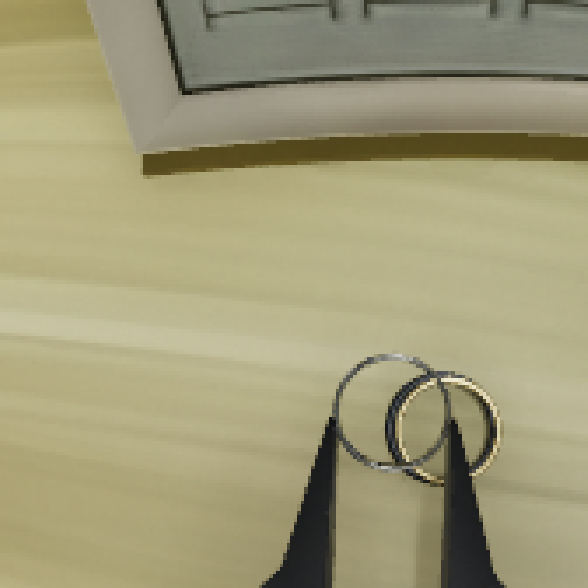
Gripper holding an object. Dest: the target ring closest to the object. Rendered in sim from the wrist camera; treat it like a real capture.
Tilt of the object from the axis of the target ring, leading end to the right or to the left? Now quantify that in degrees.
Unclear from this view: probably between 43° left and 23° right. A closer look or another angle would help.
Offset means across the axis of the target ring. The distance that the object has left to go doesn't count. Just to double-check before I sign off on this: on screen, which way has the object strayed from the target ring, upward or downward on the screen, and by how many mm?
Upward, 2.7 mm
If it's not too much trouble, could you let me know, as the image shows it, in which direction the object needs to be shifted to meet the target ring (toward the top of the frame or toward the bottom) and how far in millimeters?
Toward the bottom of the frame, 2.7 mm
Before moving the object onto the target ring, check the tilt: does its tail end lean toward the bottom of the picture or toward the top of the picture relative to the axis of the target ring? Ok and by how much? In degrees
Can't tell exactly from this view: somewhere between 14° up and 52° down. I'd look again from closer, or from another side.
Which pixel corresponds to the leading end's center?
[392, 411]
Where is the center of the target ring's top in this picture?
[449, 430]
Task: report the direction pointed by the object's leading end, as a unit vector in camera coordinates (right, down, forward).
[0.11, -0.22, 0.97]
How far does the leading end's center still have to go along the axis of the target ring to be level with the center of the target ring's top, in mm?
Hard to tell when looking along the axis: about 10 to 25 mm. A look from the side would help.
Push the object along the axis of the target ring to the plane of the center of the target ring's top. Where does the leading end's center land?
[391, 416]
